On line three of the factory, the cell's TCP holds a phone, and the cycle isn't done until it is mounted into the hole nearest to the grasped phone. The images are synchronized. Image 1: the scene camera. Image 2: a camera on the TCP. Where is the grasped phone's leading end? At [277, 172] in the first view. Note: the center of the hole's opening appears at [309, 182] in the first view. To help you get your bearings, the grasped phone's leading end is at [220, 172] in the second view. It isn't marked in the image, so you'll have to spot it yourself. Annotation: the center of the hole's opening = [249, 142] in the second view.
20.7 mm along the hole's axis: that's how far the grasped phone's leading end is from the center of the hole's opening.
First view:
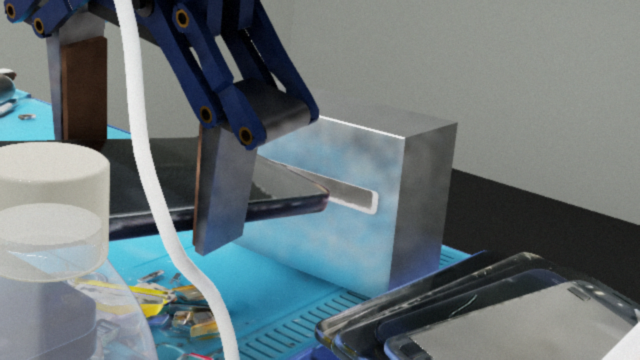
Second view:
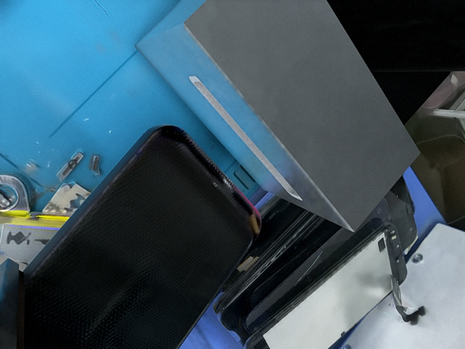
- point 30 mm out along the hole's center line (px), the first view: [270, 195]
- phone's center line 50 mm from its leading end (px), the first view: [207, 177]
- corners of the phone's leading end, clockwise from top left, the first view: [233, 140], [330, 188], [325, 206], [229, 157]
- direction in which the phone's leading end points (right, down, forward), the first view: [0.57, -0.05, 0.82]
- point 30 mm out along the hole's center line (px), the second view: [205, 189]
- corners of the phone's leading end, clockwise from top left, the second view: [170, 122], [181, 124], [263, 215], [251, 211]
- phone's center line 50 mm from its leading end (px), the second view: [147, 266]
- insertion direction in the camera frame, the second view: [0.67, -0.73, 0.15]
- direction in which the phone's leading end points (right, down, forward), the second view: [0.59, -0.76, 0.28]
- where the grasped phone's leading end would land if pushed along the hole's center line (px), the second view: [252, 138]
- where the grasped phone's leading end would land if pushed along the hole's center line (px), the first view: [304, 165]
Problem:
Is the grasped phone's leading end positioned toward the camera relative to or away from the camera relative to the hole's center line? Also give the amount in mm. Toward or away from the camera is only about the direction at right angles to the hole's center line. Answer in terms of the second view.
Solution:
toward, 9.3 mm
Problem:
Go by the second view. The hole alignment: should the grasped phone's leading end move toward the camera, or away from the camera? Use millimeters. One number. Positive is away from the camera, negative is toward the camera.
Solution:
9.3
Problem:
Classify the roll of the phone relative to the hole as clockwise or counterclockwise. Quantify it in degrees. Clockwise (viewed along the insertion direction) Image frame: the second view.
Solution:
clockwise, 8 degrees
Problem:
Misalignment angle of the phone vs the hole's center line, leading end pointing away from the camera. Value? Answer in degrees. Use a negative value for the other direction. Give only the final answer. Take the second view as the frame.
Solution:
8
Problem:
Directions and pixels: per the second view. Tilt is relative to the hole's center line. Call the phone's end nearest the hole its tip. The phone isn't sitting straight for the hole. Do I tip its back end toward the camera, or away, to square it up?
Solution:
Away
